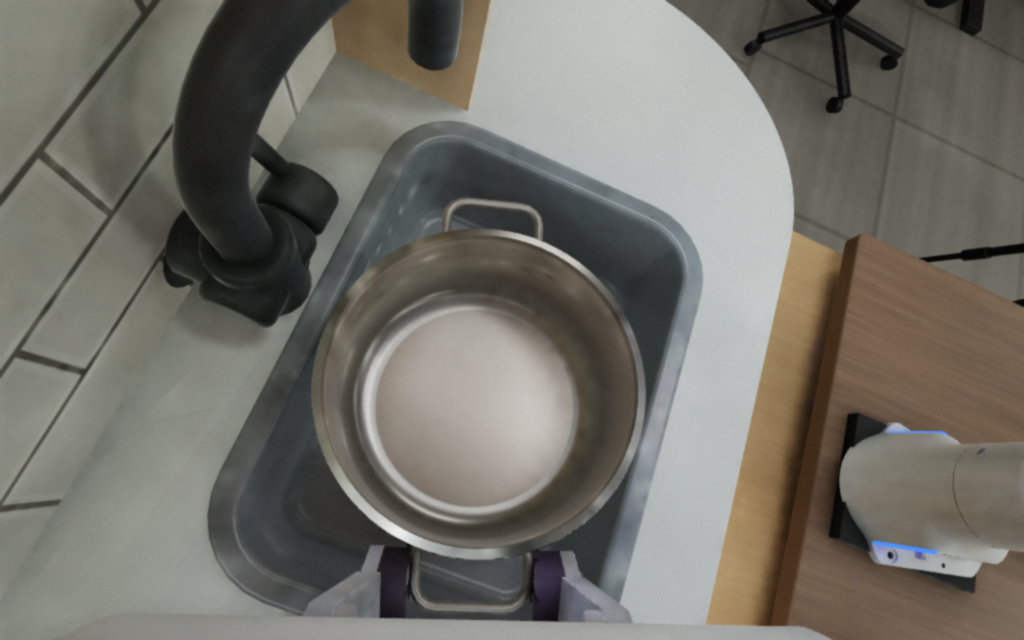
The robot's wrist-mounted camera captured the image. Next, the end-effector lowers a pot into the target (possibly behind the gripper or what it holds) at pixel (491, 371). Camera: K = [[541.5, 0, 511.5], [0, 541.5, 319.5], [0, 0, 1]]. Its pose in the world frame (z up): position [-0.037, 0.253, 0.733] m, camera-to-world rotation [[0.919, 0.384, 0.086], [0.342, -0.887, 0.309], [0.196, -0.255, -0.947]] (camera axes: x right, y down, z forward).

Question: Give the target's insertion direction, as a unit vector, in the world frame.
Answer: [0.00, 0.00, -1.00]

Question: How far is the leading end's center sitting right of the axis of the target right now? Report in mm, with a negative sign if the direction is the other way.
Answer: -8

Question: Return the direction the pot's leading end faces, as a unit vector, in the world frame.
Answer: [0.09, -0.02, -1.00]

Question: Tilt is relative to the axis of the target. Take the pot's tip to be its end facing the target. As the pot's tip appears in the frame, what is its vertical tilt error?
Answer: Tip tilted down

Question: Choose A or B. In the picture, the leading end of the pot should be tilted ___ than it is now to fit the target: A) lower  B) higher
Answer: B

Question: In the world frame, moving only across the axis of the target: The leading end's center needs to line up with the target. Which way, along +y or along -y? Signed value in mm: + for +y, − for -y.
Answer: 17

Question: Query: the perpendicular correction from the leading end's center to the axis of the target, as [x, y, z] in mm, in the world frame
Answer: [1.8, 17.2, 0.0]

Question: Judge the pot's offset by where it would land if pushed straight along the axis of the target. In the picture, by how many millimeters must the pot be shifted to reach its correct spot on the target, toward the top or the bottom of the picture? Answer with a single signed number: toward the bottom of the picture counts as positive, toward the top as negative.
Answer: -15 mm

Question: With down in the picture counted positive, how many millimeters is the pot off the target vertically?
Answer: 15 mm

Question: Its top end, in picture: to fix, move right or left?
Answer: right

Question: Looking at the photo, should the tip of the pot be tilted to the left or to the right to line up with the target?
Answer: To the left.

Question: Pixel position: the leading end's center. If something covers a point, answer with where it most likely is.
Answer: x=476, y=402

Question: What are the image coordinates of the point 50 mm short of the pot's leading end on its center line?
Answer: x=483, y=381

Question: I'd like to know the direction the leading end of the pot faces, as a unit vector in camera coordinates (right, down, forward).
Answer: [-0.12, 0.31, 0.94]

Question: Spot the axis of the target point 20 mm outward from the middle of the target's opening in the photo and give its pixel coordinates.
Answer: x=498, y=364

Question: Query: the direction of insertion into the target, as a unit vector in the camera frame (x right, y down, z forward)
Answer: [-0.20, 0.25, 0.95]

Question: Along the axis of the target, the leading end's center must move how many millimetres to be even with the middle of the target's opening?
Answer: Hard to tell when looking along the axis: roughly 0 to 14 mm. A side view would settle it.

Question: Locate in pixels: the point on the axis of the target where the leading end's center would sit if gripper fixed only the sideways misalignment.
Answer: x=492, y=370

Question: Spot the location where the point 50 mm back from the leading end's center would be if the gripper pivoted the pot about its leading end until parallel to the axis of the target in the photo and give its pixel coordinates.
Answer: x=493, y=388
